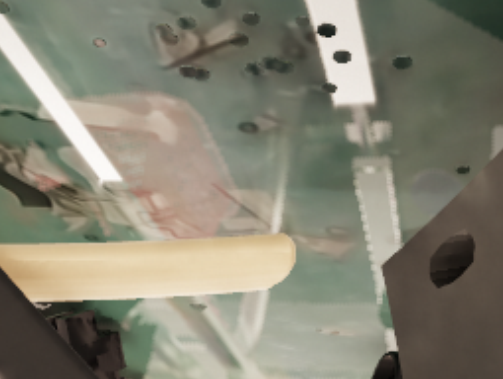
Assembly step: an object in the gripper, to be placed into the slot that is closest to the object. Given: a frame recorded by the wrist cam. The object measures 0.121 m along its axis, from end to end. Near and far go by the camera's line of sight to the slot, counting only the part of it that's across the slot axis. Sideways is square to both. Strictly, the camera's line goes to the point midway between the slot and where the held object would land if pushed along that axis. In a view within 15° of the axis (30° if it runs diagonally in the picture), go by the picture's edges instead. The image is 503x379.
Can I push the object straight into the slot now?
No. Shift the object 3 mm toward the bottom of the picture and 2 mm nearer to the camera. Then guide it straight in.
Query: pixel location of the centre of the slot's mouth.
[451, 259]
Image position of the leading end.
[283, 261]
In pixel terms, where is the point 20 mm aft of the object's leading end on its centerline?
[159, 270]
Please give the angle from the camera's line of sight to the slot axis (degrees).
58°
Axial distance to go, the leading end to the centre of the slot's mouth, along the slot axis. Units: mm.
30 mm
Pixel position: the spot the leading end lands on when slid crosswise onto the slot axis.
[290, 282]
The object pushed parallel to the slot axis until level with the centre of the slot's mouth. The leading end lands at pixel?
[442, 241]
